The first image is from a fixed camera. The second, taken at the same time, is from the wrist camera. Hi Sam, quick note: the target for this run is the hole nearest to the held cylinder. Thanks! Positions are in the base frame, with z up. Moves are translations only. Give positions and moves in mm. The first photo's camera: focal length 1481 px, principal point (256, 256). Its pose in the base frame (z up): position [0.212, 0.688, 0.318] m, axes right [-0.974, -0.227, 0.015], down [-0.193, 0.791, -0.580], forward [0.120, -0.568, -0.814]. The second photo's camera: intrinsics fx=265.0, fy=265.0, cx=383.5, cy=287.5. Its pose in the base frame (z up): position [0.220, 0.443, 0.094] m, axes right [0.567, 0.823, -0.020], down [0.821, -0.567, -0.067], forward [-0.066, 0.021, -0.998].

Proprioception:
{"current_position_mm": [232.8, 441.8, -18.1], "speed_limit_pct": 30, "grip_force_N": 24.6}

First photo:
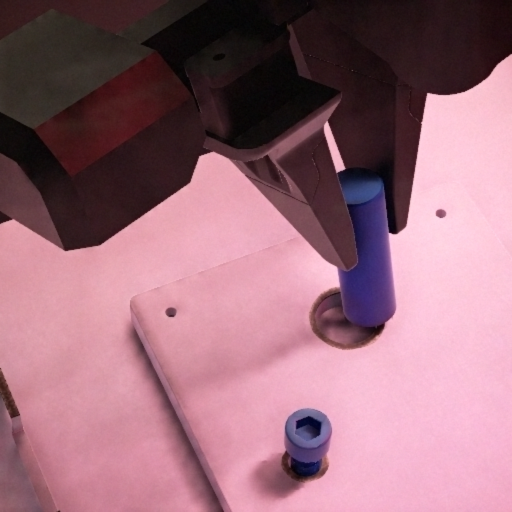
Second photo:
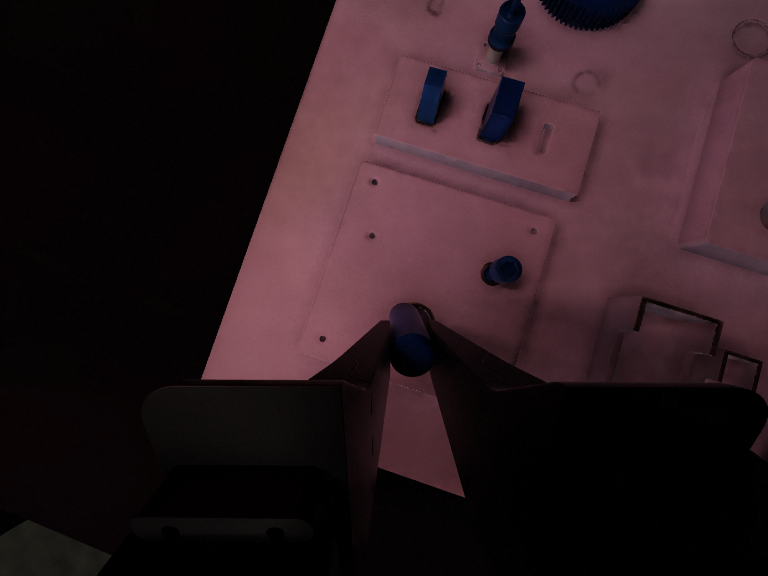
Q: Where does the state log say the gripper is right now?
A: [232.8, 441.8, -18.1]
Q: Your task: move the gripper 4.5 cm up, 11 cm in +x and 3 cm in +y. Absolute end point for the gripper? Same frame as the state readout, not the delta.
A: [342.8, 471.8, 26.9]
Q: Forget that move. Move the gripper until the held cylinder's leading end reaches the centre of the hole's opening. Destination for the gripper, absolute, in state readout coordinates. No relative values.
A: [239.0, 444.5, -21.4]
